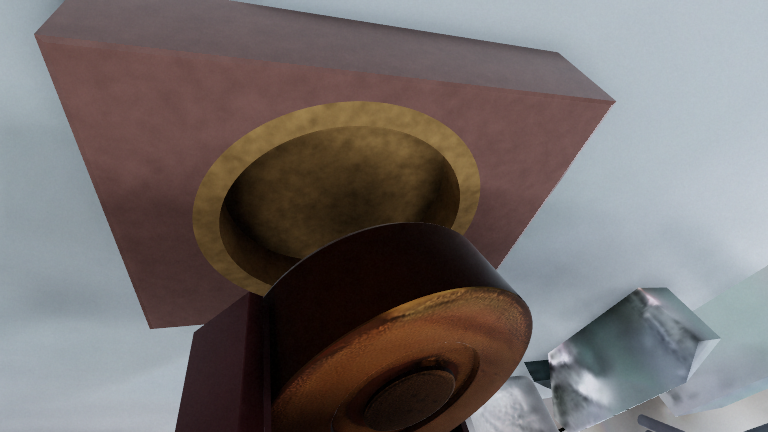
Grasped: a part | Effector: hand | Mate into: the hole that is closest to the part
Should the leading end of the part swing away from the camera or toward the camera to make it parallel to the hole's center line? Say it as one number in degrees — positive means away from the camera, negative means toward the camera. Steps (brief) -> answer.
If it were straight, the part would be seen about 63° from end-on
It's seen about 55° from end-on
Its back end leans 63 - 55 = 8° toward the camera, so its leading end points away from the camera
=> -8
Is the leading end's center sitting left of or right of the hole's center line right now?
right
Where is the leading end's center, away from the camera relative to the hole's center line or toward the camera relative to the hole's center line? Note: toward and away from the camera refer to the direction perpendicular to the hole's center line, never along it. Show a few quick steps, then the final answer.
Leading end at x=370, y=318, hole at x=347, y=227
Gap along the axis ≈ 33.1 mm
Pushed straight in, it lands at x=352, y=240
Its miss has a component of 13.8 px away from the camera
Scale that way ≈ 1.74 px/mm
Offset = 13.8 / 1.74 = 7.9 mm
=> away
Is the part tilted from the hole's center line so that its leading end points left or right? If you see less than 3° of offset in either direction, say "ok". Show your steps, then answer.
Leading end at x=370, y=318
30 mm back along its center line: x=412, y=403
If it were straight, that would be at x=392, y=417
The difference has a component of 22.1 px right
At about 3.75 px/mm, that's 22.1 / 3.75 = 5.9 mm
Its back end leans asin(5.9 / 30) = 11° that way, so its leading end points left
=> left
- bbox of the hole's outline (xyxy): [219, 126, 459, 293]
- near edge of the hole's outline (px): x=325, y=129
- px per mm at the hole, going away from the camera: 1.8
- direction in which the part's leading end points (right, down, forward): [-0.40, -0.56, 0.73]
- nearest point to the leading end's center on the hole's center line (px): x=364, y=306
